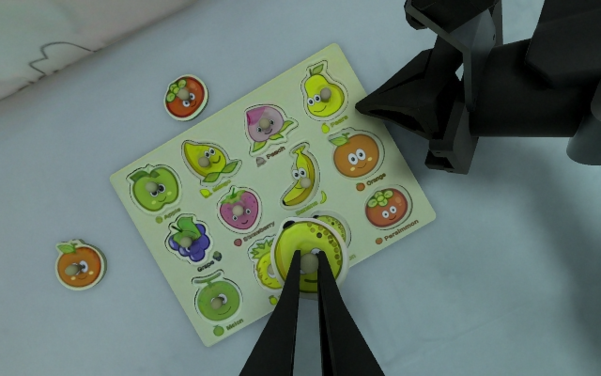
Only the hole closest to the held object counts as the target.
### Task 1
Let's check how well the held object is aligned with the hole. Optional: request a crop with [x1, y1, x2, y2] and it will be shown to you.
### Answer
[220, 130, 400, 310]
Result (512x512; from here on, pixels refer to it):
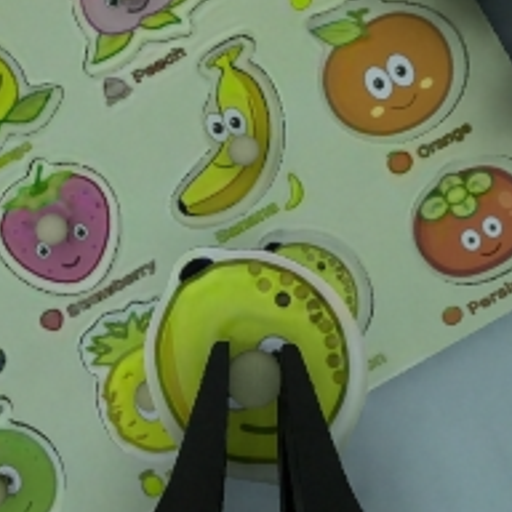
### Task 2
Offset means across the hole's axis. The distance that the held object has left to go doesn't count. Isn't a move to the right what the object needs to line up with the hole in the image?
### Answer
Yes
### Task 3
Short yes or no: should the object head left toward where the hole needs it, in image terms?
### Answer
No
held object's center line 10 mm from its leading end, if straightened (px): (255, 377)
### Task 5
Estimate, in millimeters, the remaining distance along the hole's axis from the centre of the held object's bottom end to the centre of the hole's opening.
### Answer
Unclear when looking along the axis: probably 86 to 110 mm. A look from the side would settle it.
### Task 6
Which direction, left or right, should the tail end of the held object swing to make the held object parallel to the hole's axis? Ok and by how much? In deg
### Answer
0 degrees
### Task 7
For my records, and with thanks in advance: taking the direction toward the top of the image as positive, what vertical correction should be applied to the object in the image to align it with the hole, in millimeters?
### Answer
-7.9 mm
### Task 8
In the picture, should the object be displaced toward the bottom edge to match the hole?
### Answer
Yes
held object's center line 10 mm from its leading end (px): (255, 373)
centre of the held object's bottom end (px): (254, 361)
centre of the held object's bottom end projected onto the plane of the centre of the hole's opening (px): (248, 278)
